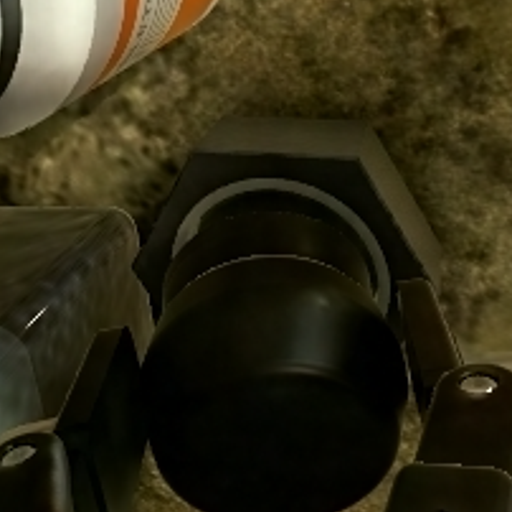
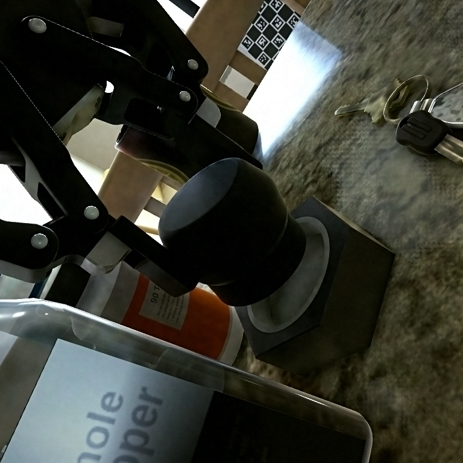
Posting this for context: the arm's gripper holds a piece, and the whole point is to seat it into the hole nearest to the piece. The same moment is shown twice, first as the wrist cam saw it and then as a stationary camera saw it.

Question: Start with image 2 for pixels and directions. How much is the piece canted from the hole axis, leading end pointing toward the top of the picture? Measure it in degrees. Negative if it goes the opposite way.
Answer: -17
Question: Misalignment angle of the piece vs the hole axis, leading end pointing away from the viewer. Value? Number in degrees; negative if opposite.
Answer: 7
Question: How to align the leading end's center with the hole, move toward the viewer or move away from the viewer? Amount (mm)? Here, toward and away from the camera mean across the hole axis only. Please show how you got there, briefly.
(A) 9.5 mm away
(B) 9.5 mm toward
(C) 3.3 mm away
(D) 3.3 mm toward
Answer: Image 2: leading end at (259, 261), hole at (284, 272)
Image 1: leading end at (266, 295), hole at (277, 281)
Let g be the gap along the axis, d the offset away from image 2's camera, and s the offset downward in image 2
s ≈ 0.6 mm
In image 2 it looks 11.7 mm out along the axis: 0.85 g + 0.53 d = 11.7
In image 1 it looks 3.8 mm out along the axis: 0.55 g - 0.83 d + 0.1 s = 3.8
Solving: g = 11.7 mm, d = 3.3 mm
Answer: D
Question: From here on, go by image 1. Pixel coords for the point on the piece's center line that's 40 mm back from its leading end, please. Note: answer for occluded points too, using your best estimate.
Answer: (277, 447)
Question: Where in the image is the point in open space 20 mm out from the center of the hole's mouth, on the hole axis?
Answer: (258, 328)
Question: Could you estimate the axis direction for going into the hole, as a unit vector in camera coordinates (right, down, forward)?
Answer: [0.23, -0.34, 0.91]
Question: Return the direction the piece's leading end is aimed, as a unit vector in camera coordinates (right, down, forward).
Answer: [-0.04, -0.50, 0.86]
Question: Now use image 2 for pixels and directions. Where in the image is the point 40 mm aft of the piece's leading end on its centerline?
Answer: (201, 198)
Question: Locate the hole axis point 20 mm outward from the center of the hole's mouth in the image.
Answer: (248, 253)
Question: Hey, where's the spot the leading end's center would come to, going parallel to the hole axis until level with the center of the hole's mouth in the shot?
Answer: (279, 271)
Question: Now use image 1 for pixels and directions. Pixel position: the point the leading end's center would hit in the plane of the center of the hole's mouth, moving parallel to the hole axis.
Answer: (277, 269)
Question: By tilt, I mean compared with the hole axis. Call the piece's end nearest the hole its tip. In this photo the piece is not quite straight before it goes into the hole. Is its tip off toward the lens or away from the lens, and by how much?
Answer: Toward the lens, 4°
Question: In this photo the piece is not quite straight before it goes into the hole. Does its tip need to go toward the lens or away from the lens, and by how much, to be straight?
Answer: Away from the lens, 4°
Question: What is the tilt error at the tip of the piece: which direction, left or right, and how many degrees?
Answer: Left, 18°
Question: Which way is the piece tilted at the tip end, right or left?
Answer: Left
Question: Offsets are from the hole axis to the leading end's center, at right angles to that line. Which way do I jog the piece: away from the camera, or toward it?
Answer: away
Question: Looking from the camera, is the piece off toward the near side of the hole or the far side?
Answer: Near side
